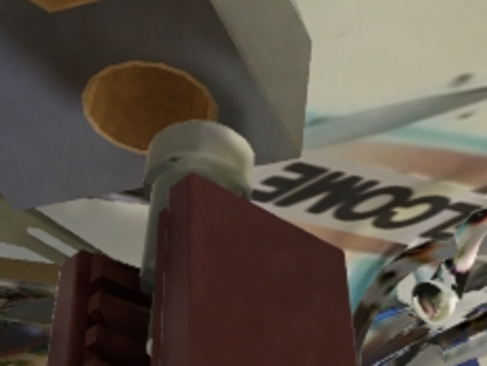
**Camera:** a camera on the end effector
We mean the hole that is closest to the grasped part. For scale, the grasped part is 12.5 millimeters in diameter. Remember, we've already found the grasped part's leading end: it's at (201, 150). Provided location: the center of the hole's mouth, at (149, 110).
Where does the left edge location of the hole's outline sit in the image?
(87, 98)
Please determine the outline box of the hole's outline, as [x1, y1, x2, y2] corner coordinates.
[88, 65, 212, 152]
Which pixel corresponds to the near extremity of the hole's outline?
(156, 66)
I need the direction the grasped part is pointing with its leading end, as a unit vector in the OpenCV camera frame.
[0.10, -0.71, 0.70]
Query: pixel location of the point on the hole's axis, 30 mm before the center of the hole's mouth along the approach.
(106, 322)
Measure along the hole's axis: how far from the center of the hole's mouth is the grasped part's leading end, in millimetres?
3 mm
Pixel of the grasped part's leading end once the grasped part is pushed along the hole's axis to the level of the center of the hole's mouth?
(204, 132)
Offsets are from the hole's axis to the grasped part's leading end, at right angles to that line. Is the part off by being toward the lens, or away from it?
Away from the lens, 2 mm.
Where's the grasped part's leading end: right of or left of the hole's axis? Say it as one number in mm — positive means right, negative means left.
7
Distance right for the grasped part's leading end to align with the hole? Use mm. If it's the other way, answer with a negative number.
-7
